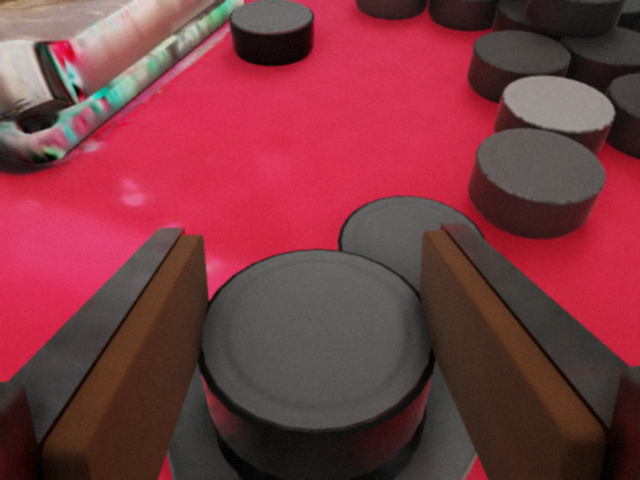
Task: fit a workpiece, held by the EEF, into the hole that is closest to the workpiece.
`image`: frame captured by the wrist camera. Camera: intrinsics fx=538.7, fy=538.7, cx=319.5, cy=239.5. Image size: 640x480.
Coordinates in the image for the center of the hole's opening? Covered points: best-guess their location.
(318, 393)
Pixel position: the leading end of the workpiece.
(317, 382)
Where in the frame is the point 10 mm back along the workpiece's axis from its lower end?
(316, 342)
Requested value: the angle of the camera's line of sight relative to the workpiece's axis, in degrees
35
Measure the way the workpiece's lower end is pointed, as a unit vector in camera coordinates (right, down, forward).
[0.00, 0.76, 0.65]
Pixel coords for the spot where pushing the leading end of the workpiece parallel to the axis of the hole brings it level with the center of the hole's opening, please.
(317, 392)
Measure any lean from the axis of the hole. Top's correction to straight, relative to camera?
4° toward the camera.
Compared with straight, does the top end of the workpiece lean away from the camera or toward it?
away
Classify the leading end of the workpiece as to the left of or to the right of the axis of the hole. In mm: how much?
0 mm
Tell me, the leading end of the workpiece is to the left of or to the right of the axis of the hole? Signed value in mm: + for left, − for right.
0
